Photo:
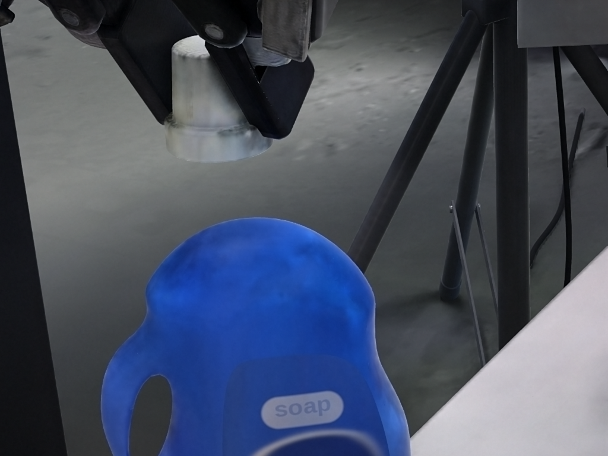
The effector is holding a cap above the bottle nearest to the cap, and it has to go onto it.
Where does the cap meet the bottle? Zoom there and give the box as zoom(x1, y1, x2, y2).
zoom(120, 0, 390, 270)
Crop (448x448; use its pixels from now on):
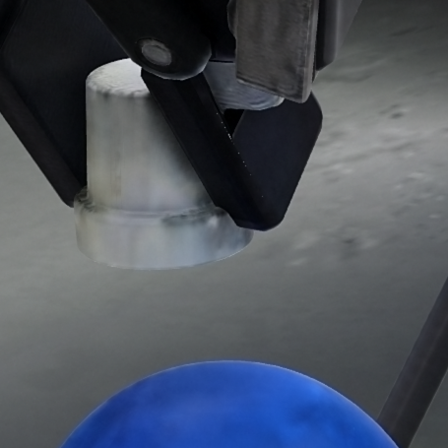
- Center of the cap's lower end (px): (165, 240)
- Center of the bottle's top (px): (205, 376)
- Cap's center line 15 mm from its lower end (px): (159, 140)
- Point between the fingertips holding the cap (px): (197, 165)
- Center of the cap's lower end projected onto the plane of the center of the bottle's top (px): (177, 369)
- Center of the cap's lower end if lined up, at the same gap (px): (194, 246)
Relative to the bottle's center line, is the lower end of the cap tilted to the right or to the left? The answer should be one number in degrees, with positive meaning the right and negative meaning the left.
-1
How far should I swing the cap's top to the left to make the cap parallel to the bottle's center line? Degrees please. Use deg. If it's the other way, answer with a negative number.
1
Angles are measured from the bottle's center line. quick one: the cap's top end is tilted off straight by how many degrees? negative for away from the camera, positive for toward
-4°
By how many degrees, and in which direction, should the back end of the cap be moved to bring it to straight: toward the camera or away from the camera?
4°, toward the camera
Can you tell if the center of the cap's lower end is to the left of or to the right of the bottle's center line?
Left
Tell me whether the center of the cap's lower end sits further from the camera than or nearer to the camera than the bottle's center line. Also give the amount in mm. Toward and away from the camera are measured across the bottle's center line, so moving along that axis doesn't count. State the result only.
Further, 3 mm
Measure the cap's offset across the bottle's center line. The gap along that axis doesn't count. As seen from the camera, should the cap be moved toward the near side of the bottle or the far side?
near
